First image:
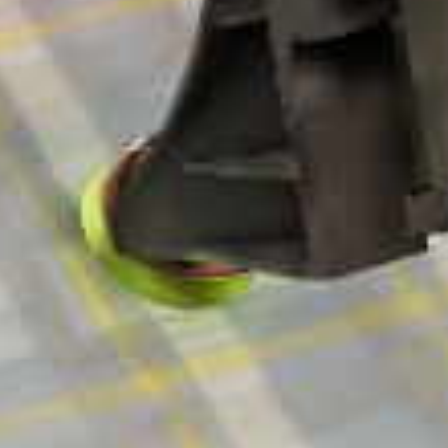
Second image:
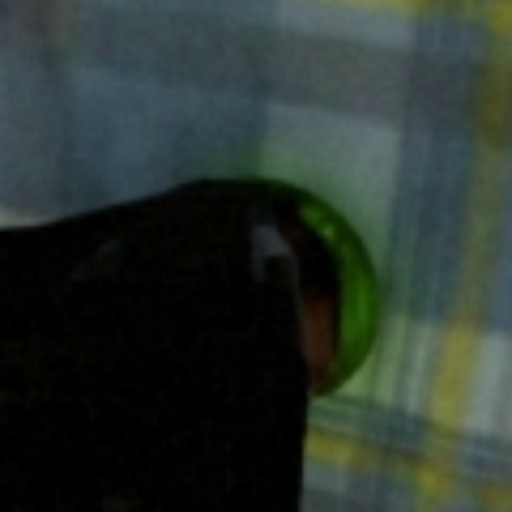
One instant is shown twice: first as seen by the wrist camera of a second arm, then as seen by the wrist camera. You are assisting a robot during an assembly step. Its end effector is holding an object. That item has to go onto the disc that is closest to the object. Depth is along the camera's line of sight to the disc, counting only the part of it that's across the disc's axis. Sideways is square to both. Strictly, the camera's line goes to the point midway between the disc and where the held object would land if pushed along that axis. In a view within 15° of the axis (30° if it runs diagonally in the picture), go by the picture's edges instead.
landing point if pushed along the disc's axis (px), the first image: (177,215)
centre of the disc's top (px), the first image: (179,224)
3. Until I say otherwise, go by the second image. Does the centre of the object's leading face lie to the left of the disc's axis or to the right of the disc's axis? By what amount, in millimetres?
left, 3 mm
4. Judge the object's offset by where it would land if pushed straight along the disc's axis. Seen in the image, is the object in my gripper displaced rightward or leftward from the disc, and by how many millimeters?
Leftward, 3 mm
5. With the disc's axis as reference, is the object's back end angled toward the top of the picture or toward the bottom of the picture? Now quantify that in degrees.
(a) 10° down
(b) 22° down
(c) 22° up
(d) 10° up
a
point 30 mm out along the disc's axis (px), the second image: (179,353)
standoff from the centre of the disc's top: 5 mm
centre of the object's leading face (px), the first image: (192,206)
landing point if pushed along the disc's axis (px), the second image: (240,290)
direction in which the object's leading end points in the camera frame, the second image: [0.36, -0.49, 0.80]
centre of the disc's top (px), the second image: (253,300)
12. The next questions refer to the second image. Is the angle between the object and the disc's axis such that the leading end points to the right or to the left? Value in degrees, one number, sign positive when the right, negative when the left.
-4
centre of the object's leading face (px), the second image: (230,297)
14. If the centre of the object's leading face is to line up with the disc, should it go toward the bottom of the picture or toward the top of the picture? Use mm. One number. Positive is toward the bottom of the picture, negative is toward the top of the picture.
2
